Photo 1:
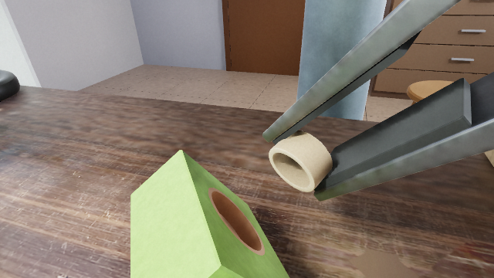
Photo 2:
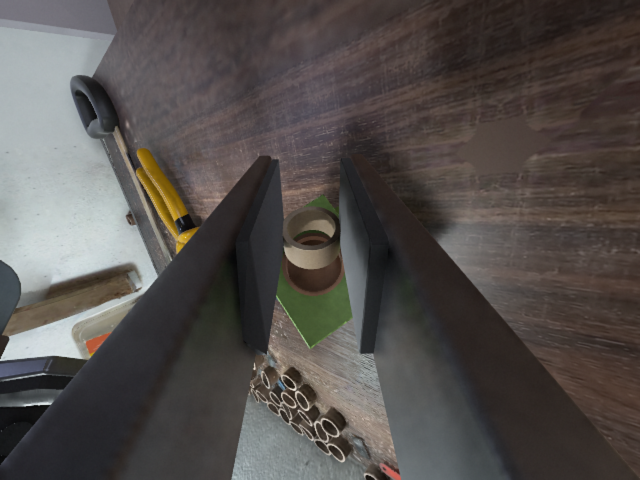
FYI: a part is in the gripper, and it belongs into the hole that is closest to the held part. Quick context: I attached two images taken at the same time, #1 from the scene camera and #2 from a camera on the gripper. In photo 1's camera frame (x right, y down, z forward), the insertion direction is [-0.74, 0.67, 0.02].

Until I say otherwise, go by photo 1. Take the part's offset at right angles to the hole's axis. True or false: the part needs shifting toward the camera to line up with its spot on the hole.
True

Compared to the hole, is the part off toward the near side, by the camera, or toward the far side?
Toward the far side, 1.6 mm.

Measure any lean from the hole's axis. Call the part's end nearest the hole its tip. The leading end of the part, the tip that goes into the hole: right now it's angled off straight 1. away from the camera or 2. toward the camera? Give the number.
2

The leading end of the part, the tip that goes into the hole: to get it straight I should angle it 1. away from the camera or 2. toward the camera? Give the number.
1

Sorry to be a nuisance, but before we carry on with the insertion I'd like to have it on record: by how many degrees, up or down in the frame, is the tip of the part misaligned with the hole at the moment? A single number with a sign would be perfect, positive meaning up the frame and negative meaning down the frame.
-4°

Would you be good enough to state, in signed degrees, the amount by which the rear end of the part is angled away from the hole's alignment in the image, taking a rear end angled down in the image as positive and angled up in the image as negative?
-4°
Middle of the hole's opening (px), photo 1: (236, 219)
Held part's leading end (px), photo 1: (290, 170)
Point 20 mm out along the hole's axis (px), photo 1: (278, 181)
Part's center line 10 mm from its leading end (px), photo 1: (306, 153)
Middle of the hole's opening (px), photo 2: (313, 263)
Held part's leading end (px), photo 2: (312, 246)
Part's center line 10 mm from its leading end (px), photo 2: (311, 228)
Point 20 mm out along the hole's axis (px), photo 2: (312, 254)
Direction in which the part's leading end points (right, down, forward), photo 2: [0.01, 0.64, 0.77]
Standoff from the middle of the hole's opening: 2.54 cm
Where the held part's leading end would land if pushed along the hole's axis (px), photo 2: (314, 259)
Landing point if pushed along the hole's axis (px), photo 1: (237, 218)
